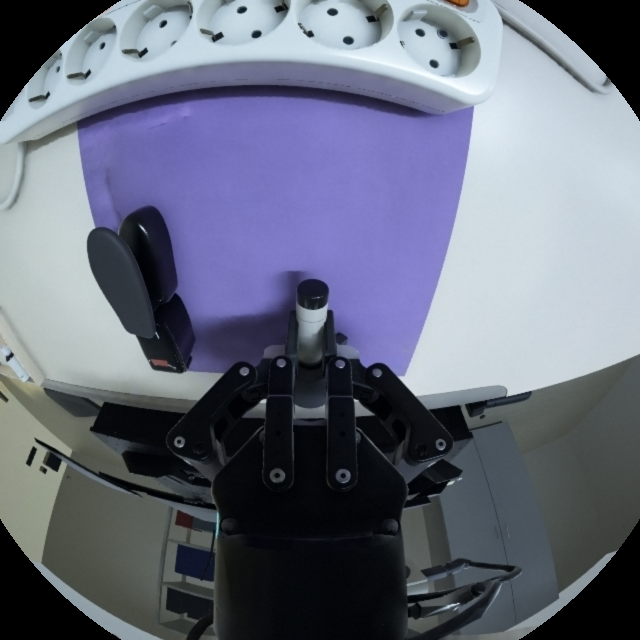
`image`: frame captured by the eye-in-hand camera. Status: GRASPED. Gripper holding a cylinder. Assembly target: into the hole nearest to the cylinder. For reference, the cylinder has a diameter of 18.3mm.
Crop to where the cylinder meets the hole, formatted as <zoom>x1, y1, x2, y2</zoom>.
<zoom>250, 270, 380, 400</zoom>
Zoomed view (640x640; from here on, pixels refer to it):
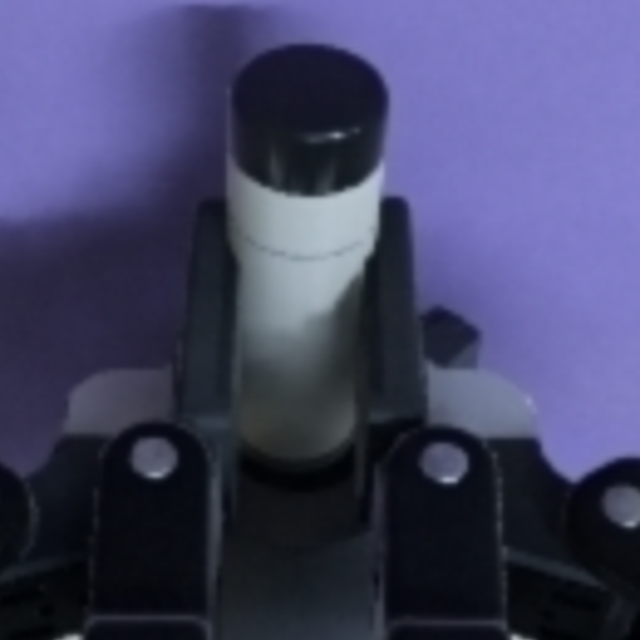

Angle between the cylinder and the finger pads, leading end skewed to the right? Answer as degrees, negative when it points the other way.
-1

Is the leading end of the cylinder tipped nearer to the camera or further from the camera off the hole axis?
Further

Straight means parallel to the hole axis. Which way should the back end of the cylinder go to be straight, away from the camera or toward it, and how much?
Away from the camera, 5 degrees.

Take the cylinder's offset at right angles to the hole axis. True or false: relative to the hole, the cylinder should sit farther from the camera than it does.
False

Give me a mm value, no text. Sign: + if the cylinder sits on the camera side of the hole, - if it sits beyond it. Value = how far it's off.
-2

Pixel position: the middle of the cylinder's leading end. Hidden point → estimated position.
(293, 422)

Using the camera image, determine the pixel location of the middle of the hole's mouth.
(298, 439)

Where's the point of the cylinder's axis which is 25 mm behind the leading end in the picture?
(299, 302)

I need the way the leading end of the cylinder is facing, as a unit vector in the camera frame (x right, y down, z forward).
[-0.06, 0.72, 0.69]

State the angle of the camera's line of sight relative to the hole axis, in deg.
43

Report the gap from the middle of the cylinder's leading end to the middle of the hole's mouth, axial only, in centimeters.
0.1

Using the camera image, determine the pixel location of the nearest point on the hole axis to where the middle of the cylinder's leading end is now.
(298, 434)

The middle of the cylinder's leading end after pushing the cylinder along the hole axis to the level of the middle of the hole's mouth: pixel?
(293, 427)
